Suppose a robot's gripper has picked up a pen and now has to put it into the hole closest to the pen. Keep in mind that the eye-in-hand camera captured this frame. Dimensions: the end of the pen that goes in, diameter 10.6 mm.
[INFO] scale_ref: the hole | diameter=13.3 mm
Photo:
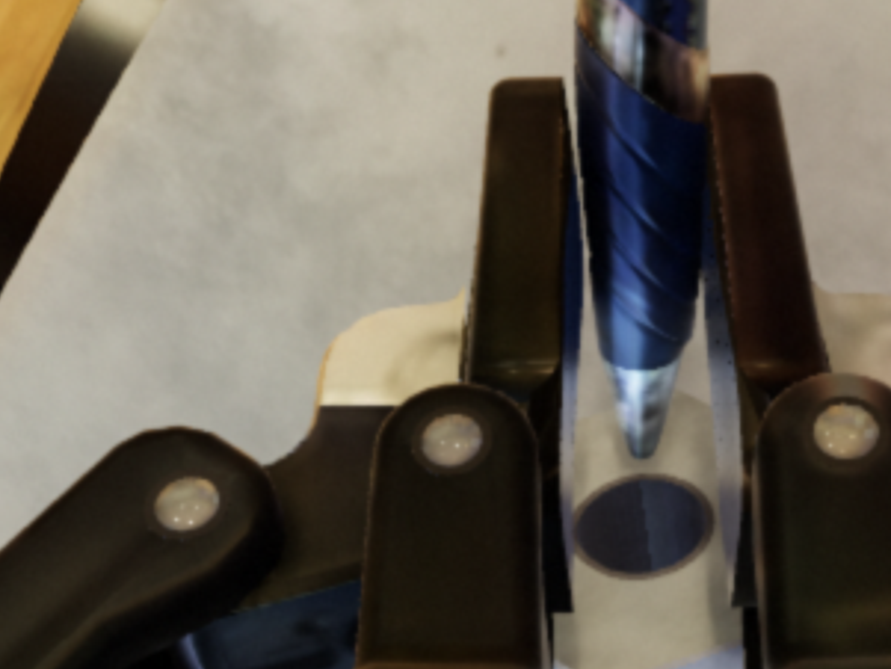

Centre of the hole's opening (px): (641, 525)
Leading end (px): (641, 449)
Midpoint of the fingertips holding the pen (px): (638, 150)
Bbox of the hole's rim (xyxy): [576, 479, 706, 573]
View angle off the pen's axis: 45.2°
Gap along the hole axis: 4.2 mm
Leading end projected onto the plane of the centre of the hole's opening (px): (645, 477)

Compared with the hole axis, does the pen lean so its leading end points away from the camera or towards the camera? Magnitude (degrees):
Away, 0.9°

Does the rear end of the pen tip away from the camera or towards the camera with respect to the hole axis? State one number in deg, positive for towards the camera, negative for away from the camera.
+0.9

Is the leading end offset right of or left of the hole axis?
Right

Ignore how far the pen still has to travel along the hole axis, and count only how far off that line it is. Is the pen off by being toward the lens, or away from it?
Away from the lens, 7.0 mm.

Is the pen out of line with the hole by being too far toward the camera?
No
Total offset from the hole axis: 7.0 mm
